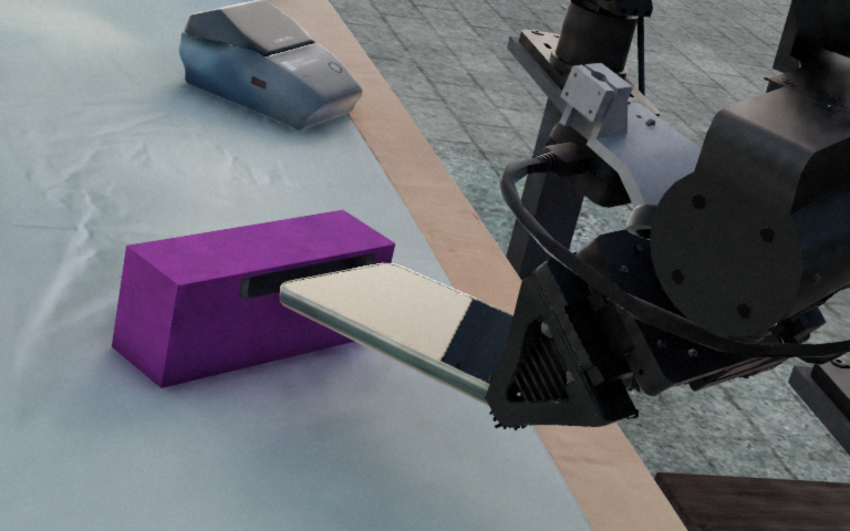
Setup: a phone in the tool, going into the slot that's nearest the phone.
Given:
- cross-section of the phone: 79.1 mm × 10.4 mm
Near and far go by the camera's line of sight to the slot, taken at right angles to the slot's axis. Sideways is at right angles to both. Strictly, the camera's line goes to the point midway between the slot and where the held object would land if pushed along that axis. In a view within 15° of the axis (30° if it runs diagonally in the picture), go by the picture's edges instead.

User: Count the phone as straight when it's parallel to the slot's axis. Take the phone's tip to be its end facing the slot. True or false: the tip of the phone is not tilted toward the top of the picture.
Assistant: True
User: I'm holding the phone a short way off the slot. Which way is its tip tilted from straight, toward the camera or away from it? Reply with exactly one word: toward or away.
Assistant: away
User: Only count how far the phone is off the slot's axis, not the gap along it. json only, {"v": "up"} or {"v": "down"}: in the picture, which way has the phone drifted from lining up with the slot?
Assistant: {"v": "up"}
